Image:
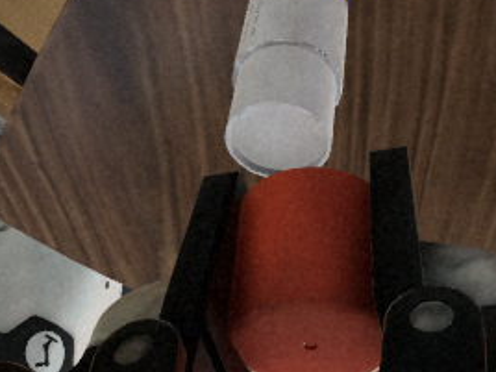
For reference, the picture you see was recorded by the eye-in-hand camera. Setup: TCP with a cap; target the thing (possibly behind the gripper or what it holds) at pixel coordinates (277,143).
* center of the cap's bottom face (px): x=313, y=218
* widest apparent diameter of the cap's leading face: 150 px
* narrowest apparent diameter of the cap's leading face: 97 px
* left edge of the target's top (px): x=224, y=136
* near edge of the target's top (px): x=281, y=102
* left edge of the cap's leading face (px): x=239, y=212
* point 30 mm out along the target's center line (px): x=261, y=255
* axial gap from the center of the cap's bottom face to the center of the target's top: 27.8 mm
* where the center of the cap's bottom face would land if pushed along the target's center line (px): x=323, y=114
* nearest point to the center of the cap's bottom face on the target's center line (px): x=262, y=245

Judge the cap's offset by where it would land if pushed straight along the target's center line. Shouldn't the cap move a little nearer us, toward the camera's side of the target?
No

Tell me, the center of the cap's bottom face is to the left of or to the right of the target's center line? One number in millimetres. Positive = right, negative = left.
+8.7

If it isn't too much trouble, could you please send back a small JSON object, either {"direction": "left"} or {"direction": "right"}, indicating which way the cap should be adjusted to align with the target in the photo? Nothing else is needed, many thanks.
{"direction": "left"}

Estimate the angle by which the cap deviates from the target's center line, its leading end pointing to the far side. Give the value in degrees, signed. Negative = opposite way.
+1

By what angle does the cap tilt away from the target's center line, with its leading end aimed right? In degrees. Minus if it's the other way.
-3

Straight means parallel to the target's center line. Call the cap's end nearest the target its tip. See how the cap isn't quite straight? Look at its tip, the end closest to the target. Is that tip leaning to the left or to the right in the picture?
Left
